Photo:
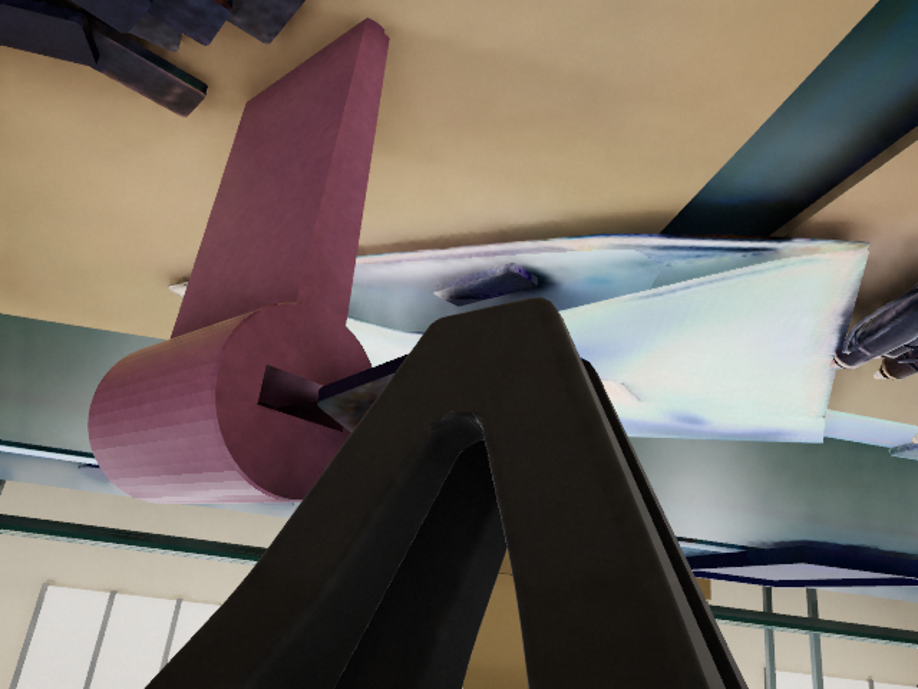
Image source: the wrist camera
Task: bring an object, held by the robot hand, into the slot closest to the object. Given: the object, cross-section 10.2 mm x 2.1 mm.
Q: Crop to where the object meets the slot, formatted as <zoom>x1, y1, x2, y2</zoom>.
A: <zoom>200, 320, 410, 530</zoom>
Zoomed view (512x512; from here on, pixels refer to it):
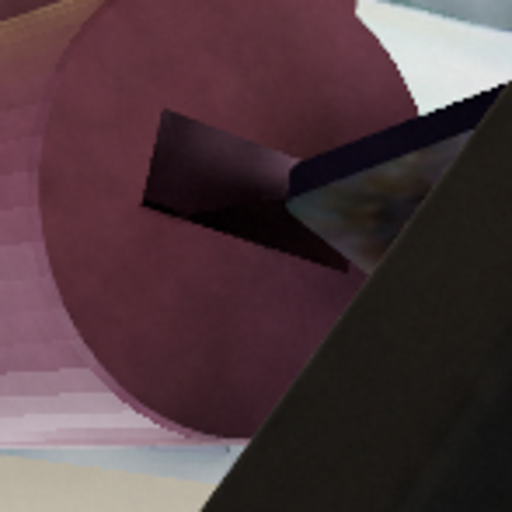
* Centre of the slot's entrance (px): (259, 194)
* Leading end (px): (341, 235)
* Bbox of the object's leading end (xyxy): [278, 168, 398, 297]
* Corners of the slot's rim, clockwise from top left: (163, 107), (363, 184), (348, 274), (140, 205)
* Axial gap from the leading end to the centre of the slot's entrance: 3 mm
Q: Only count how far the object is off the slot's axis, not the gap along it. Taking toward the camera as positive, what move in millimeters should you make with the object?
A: 2 mm
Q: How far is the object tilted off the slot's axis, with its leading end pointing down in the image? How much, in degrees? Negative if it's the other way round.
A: +10
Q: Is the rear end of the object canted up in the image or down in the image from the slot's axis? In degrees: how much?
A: Up, 10 degrees
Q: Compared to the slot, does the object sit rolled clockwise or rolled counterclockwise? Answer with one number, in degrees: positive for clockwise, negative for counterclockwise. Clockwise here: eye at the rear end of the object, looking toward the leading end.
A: +11
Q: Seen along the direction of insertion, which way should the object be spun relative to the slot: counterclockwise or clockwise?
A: It should be spun counterclockwise.
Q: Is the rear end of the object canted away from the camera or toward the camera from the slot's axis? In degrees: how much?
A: Away, 19 degrees
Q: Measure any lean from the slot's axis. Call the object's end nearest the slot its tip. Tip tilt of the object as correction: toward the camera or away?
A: As correction, the tip should be tilted 19° away from the camera.
